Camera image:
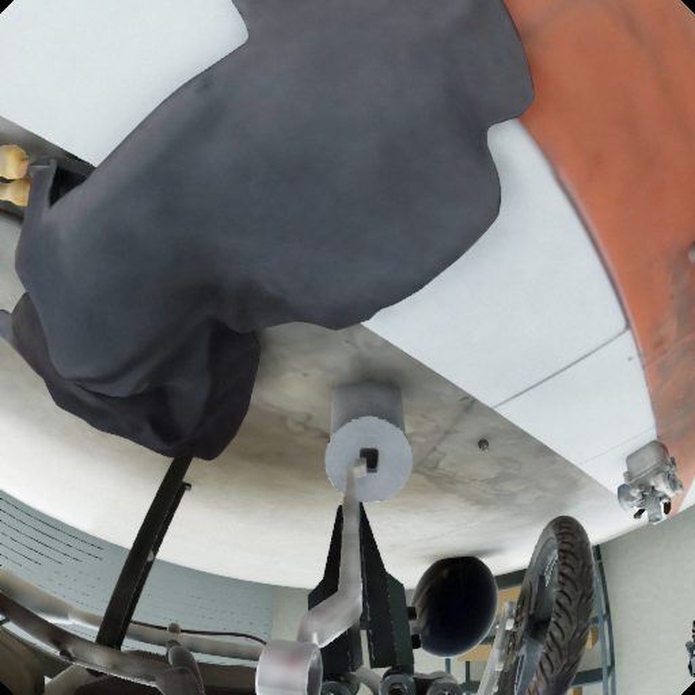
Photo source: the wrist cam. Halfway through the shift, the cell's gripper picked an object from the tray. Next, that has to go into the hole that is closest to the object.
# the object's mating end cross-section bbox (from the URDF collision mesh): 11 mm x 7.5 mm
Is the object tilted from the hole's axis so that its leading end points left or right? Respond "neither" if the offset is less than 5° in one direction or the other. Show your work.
Leading end at (360, 465)
50 mm back along its center line: (362, 488)
If it were straight, that would be at (359, 482)
The difference has a component of 3.2 px right
At about 2.27 px/mm, that's 3.2 / 2.27 = 1.4 mm
Its back end leans asin(1.4 / 50) = 2° that way, so its leading end points left
Answer: neither
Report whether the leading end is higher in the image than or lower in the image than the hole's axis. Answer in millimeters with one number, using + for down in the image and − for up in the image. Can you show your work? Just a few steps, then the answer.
Leading end at (360, 465), hole at (368, 460)
Gap along the axis ≈ 1.7 mm
Pushed straight in, it lands at (361, 464)
Its miss has a component of 4.1 px down in the image
Scale that way ≈ 1.63 px/mm
Offset = 4.1 / 1.63 = 2.5 mm
Answer: 2.5
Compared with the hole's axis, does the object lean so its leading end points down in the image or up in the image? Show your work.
Leading end at (360, 465)
50 mm back along its center line: (362, 488)
If it were straight, that would be at (359, 482)
The difference has a component of 5.7 px down in the image
At about 2.15 px/mm, that's 5.7 / 2.15 = 2.7 mm
Its back end leans asin(2.7 / 50) = 3° that way, so its leading end points up in the image
Answer: up
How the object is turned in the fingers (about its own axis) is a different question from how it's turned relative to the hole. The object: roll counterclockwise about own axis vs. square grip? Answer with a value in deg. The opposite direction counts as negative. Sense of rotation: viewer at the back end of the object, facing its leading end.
-5
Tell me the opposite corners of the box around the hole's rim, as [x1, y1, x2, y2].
[358, 448, 378, 472]
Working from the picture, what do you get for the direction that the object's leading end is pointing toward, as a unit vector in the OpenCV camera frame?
[0.02, 0.14, 0.99]
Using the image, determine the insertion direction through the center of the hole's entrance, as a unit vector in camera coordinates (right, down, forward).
[0.05, 0.20, 0.98]
